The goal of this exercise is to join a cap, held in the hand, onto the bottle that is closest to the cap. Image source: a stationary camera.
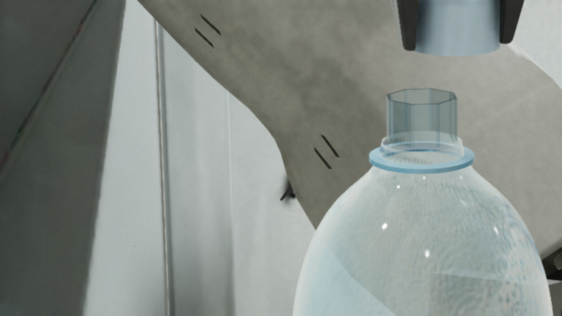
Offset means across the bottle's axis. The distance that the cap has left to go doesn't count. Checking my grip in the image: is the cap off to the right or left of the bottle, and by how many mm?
Right, 10.1 mm
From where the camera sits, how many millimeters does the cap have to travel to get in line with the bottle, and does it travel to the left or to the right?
10.1 mm, to the left
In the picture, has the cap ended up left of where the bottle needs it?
No
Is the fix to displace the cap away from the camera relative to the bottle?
No
